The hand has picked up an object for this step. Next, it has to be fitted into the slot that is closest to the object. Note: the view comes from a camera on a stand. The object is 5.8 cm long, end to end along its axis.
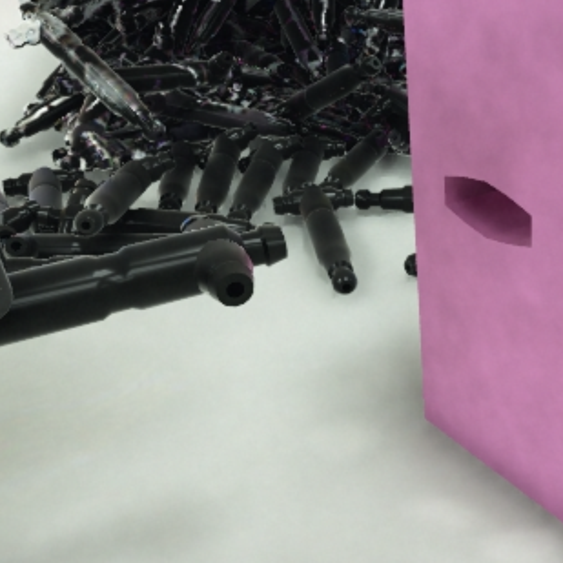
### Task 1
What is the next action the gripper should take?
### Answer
Tilt the object's back end 11 deg toward the viewer, pivoting on its leading end. Shift the object 3.7 mm toward the bottom of the picture. Then slide it straight in.
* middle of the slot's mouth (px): (486, 210)
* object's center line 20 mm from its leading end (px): (124, 280)
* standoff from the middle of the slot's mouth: 32.7 mm
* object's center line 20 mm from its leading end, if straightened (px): (131, 283)
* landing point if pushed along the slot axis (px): (477, 187)
